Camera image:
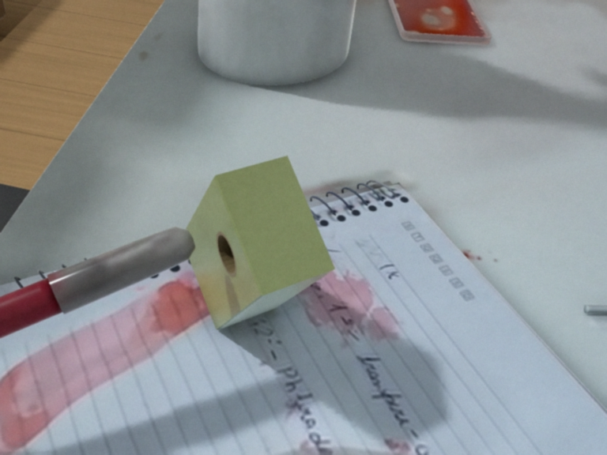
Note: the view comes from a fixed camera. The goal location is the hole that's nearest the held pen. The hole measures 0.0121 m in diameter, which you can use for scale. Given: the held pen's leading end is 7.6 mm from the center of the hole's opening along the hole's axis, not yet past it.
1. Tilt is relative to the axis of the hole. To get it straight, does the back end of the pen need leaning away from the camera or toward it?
Toward the camera
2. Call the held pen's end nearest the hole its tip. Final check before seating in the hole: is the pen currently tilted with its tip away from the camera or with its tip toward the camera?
It is tilted with its tip 7° toward the camera.
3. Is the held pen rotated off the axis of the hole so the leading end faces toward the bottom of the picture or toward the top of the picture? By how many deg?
up, 5°
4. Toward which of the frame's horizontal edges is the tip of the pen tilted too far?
Toward the top edge
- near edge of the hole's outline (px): x=232, y=252
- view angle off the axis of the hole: 73°
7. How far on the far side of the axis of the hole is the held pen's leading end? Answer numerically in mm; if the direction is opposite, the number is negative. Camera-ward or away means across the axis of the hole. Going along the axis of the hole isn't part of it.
+2
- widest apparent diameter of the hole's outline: 41 px
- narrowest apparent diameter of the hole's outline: 12 px
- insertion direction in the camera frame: [0.87, -0.29, 0.41]
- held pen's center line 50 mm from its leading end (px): x=21, y=308
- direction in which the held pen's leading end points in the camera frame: [0.88, -0.38, 0.30]
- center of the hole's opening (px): x=226, y=254
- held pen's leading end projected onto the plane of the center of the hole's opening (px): x=217, y=230
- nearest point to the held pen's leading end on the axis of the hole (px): x=202, y=262
